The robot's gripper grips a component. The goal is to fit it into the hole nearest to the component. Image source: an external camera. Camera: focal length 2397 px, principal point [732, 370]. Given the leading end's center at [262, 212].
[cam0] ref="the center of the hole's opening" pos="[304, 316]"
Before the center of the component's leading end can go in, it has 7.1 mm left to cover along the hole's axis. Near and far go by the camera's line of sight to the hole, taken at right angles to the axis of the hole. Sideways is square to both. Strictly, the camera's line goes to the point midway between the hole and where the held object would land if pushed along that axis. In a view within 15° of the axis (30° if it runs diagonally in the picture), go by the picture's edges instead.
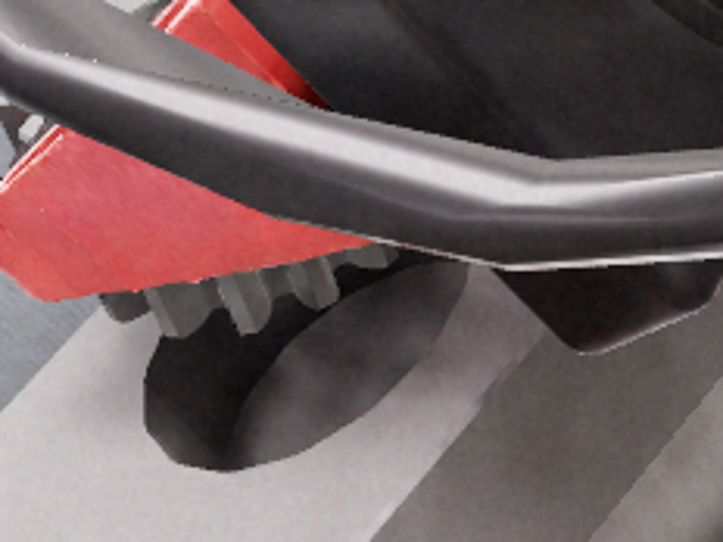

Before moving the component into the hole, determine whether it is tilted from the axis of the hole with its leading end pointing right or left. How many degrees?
Left, 14 degrees

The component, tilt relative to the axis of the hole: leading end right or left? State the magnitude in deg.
Left, 14 degrees

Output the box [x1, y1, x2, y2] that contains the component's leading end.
[82, 96, 443, 339]

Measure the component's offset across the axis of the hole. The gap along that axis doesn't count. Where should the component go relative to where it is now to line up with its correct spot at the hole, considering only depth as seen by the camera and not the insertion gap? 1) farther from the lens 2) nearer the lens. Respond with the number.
2

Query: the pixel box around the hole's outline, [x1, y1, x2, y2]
[143, 171, 471, 472]

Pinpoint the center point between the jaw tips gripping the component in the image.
[145, 130]

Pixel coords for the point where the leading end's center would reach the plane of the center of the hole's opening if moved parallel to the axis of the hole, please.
[297, 253]
